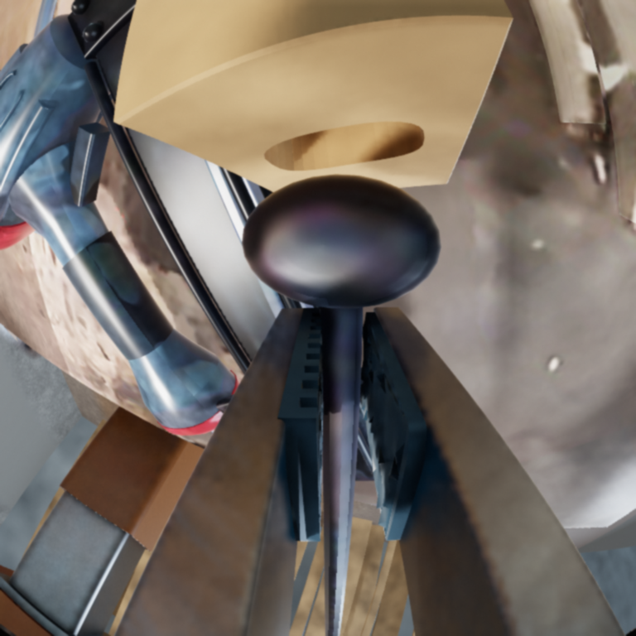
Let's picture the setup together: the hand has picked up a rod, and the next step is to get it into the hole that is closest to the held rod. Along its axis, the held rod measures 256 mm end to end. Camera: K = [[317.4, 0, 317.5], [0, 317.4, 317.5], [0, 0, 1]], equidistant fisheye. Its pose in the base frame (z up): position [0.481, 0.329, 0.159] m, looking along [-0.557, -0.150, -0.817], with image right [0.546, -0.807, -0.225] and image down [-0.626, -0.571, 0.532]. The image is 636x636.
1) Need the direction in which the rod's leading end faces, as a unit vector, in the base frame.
[0.75, 0.60, -0.26]

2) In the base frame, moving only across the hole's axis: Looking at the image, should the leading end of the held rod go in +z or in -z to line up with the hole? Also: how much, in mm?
-z, 14.9 mm

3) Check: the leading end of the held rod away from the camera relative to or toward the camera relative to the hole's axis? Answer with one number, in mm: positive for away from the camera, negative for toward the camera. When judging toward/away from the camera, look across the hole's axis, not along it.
-16.1

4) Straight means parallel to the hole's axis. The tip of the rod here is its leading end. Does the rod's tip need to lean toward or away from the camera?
It needs to lean away from the camera.

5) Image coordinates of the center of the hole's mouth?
(344,148)

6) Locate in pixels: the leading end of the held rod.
(338,176)

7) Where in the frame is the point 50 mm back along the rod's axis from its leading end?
(339,402)

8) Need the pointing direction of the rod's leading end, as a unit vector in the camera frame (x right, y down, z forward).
[-0.02, -0.96, -0.29]

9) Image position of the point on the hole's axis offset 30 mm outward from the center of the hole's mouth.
(358,264)

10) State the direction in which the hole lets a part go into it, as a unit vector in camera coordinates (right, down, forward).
[-0.10, -0.99, -0.13]

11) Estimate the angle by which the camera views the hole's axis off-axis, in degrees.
68°
